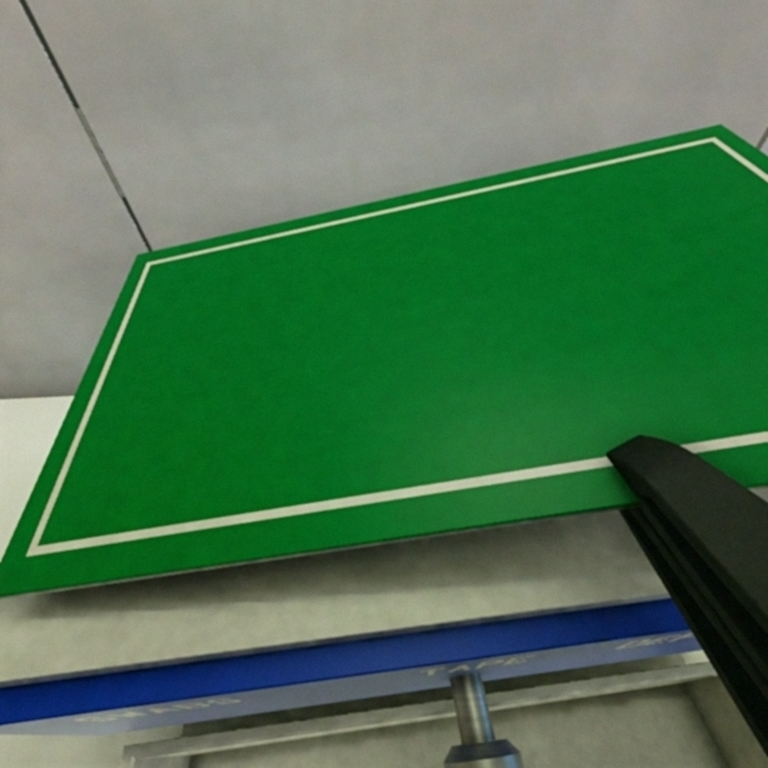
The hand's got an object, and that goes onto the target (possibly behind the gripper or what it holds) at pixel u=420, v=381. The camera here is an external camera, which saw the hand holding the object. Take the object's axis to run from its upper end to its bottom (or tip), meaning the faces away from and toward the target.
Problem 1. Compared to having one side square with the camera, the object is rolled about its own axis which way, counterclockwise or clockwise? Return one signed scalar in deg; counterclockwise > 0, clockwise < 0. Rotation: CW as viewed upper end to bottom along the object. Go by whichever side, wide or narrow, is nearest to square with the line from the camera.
9
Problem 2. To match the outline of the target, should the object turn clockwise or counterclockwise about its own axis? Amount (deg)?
counterclockwise, 1°
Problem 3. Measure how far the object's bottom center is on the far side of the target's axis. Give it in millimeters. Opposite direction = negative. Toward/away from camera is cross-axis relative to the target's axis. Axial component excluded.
-10
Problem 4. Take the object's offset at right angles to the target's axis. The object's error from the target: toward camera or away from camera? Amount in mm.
Toward camera, 10 mm.
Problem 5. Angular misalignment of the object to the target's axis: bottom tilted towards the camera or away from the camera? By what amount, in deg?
away, 12°
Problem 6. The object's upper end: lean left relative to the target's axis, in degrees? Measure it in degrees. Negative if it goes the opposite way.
6
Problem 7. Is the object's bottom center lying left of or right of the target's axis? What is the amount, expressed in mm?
right, 5 mm
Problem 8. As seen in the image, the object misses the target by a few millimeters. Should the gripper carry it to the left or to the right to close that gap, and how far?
To the left, 5 mm
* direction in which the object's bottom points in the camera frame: [0.17, 0.54, 0.83]
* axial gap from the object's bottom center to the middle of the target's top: 40 mm
